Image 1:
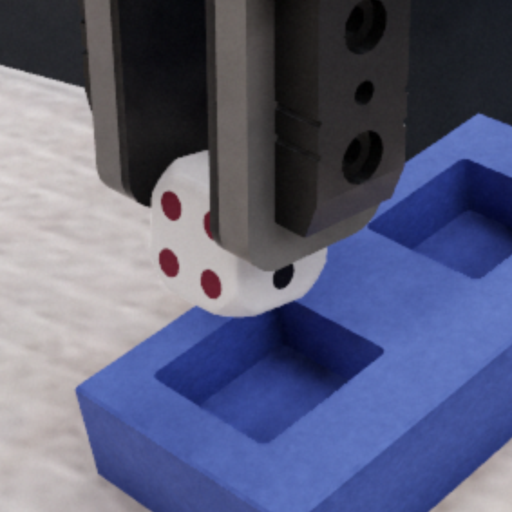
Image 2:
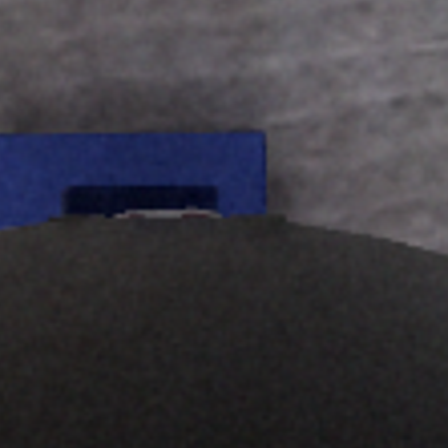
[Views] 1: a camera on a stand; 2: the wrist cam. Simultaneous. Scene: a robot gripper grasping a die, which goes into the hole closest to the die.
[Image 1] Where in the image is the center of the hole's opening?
(269, 363)
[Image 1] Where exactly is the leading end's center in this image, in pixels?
(236, 286)
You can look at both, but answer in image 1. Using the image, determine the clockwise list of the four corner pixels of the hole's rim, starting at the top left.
(150, 375), (273, 289), (388, 350), (264, 446)
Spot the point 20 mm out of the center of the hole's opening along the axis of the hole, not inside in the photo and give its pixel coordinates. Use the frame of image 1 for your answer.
(245, 238)
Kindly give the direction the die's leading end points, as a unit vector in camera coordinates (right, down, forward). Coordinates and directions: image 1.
[-0.10, 0.94, 0.33]
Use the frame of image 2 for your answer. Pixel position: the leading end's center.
(166, 267)
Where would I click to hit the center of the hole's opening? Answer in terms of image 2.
(141, 264)
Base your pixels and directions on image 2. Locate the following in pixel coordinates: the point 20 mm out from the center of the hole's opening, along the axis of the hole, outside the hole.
(138, 274)
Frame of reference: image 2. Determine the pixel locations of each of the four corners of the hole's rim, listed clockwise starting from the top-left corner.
(61, 185), (219, 183), (221, 344), (62, 346)
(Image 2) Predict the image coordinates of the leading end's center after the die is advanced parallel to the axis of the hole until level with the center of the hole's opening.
(166, 262)
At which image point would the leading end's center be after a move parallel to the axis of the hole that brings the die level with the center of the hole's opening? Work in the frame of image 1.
(250, 354)
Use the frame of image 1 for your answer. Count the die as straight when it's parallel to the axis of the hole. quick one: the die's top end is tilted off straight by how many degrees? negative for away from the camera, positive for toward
-10°
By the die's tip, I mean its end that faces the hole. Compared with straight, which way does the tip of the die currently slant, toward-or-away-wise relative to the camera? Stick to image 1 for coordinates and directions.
Toward the camera
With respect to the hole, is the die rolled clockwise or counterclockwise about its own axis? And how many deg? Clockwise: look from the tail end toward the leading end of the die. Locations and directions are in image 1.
2° counterclockwise
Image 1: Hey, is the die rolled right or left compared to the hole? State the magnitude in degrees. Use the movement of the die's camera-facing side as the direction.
2° right
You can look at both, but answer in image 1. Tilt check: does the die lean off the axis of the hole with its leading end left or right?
left
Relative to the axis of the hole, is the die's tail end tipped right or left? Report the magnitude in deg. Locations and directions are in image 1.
13° right
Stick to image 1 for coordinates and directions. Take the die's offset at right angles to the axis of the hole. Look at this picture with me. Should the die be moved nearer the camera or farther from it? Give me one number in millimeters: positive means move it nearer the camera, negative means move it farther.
+3 mm
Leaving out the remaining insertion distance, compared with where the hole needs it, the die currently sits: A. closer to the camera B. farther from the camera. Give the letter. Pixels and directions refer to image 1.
B
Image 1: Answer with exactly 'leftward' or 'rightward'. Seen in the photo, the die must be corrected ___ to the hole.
rightward
